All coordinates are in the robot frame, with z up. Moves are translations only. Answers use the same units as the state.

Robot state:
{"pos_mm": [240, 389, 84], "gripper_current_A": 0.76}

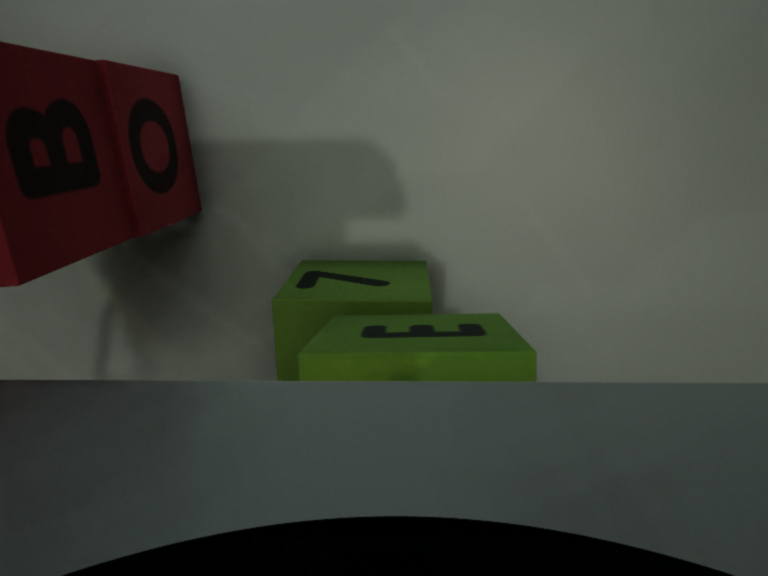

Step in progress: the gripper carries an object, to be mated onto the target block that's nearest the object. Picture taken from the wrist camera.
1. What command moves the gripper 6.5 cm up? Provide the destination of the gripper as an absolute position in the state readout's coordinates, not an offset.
[240, 389, 149]

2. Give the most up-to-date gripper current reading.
0.76 A
